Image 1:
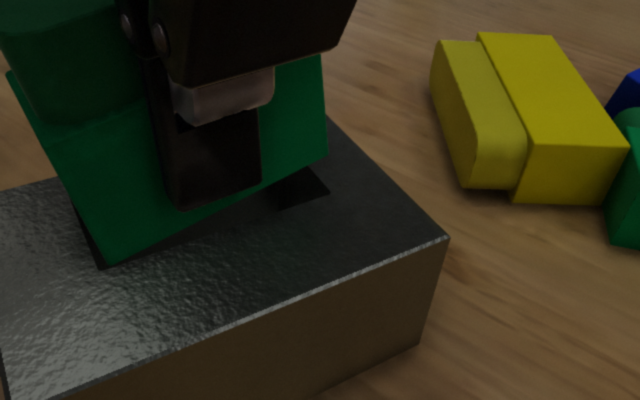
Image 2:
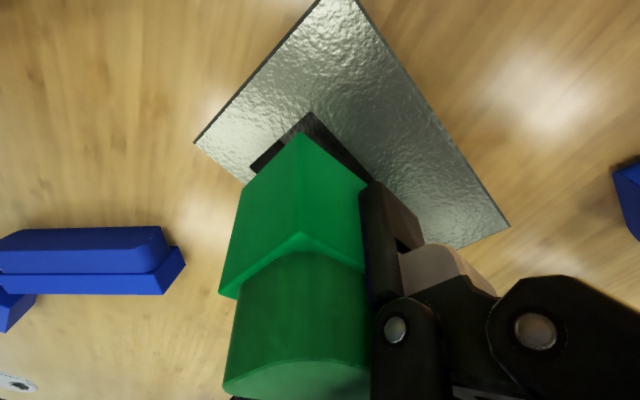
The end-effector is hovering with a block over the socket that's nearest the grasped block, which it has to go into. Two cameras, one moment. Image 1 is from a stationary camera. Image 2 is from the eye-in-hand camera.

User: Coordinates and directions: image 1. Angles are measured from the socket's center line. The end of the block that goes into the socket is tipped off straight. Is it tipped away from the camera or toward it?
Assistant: away
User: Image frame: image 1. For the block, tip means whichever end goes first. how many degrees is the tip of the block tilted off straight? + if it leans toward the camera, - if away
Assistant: -4°
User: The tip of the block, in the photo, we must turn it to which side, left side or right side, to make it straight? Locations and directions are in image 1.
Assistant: left
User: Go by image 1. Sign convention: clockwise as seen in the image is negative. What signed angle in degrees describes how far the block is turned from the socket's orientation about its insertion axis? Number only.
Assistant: 4
